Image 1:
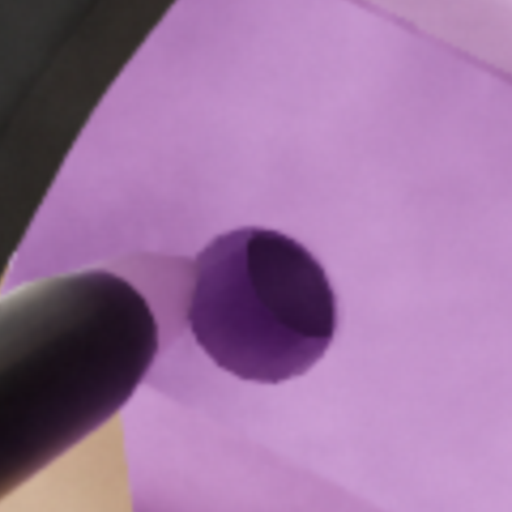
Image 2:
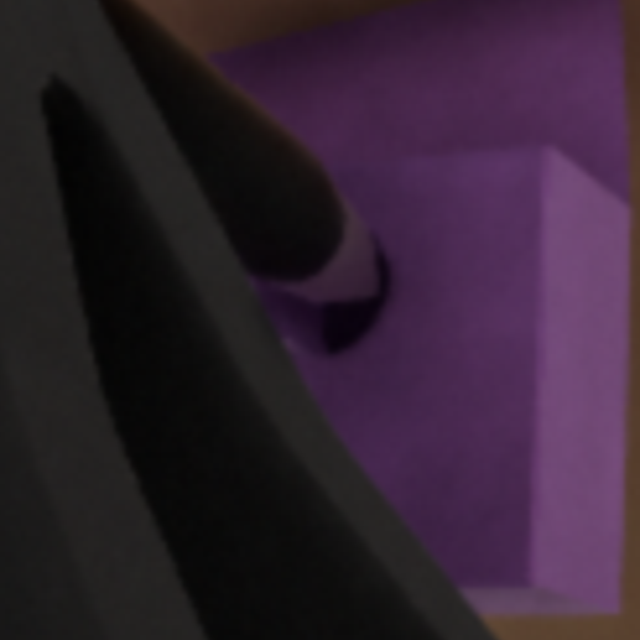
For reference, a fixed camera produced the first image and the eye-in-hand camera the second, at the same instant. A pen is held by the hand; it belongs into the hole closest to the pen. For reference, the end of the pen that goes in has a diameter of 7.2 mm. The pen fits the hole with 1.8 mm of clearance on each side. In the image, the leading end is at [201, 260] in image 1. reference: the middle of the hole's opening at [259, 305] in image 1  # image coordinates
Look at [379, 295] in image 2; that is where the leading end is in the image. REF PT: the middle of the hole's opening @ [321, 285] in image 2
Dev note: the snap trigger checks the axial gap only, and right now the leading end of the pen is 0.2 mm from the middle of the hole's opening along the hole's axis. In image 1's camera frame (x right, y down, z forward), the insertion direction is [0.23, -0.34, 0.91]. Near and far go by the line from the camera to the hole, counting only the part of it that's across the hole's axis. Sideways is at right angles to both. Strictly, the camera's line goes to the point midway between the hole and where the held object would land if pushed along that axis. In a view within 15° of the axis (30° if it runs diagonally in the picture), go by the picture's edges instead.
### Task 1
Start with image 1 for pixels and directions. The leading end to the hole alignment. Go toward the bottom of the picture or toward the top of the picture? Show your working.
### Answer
Leading end at [201, 260], hole at [259, 305]
Gap along the axis ≈ 0.2 mm
Pushed straight in, it lands at [202, 259]
Its miss has a component of 43.1 px toward the top of the picture
Scale that way ≈ 14.55 px/mm
Offset = 43.1 / 14.55 = 3.0 mm
Answer: down
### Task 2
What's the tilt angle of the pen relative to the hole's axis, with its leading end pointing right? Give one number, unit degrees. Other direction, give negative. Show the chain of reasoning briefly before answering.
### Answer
Leading end at [201, 260]
20 mm back along its center line: [63, 355]
If it were straight, that would be at [76, 337]
The difference has a component of 14.9 px left
At about 15.21 px/mm, that's 14.9 / 15.21 = 1.0 mm
Its rear end leans asin(1.0 / 20) = 3° that way, so its leading end points right
Answer: +3
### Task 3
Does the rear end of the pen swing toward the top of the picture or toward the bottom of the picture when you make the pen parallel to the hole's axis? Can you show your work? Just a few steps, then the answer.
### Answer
Leading end at [201, 260]
20 mm back along its center line: [63, 355]
If it were straight, that would be at [76, 337]
The difference has a component of 18.5 px toward the bottom of the picture
At about 15.86 px/mm, that's 18.5 / 15.86 = 1.2 mm
Its rear end leans asin(1.2 / 20) = 3° that way, so its leading end points toward the top of the picture
Answer: up
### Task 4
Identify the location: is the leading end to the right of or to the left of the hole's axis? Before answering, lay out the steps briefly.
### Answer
Leading end at [201, 260], hole at [259, 305]
Gap along the axis ≈ 0.2 mm
Pushed straight in, it lands at [202, 259]
Its miss has a component of 54.7 px left
Scale that way ≈ 14.04 px/mm
Offset = 54.7 / 14.04 = 3.9 mm
Answer: left
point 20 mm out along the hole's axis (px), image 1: [140, 387]
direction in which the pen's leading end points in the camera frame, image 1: [0.28, -0.39, 0.88]
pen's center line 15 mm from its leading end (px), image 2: [291, 228]
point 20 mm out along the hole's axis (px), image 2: [190, 215]
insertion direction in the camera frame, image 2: [0.50, 0.31, 0.81]
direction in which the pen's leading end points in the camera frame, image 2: [0.48, 0.38, 0.79]
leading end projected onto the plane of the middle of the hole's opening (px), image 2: [380, 295]
